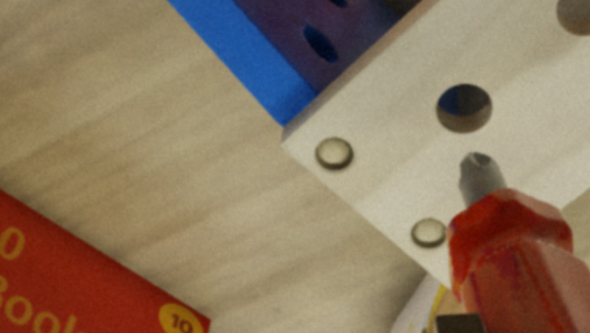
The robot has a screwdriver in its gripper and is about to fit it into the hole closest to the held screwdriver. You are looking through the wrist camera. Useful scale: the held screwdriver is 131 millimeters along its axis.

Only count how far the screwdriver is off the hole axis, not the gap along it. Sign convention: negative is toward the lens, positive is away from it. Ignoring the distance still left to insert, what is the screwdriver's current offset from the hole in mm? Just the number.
-2.3
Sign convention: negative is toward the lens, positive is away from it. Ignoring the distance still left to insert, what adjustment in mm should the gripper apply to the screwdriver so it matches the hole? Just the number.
2.3
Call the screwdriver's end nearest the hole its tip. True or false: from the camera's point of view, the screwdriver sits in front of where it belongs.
True
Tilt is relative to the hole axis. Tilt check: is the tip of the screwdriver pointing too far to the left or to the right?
left
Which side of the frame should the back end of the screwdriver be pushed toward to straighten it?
Left
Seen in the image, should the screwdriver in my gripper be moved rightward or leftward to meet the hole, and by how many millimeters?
Leftward, 0.7 mm
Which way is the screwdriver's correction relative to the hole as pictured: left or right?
Left
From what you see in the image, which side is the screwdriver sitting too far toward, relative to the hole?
The right
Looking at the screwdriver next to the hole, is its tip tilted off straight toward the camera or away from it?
Its tip is tilted off away from the camera.
